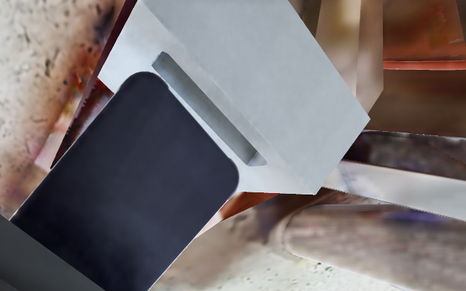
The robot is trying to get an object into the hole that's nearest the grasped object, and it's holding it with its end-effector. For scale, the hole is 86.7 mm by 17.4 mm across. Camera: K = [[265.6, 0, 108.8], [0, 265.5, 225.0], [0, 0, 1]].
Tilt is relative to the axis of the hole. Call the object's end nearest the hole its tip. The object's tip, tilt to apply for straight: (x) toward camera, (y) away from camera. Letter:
y
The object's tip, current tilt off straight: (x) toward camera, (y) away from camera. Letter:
x
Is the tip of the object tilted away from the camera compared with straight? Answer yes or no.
no
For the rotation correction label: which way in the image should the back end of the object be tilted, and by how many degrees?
Right, 4°
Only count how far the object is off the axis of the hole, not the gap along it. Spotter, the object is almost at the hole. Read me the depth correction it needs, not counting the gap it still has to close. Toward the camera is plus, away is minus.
-11.9 mm
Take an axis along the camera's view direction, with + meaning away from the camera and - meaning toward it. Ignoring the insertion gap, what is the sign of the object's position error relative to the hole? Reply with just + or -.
-
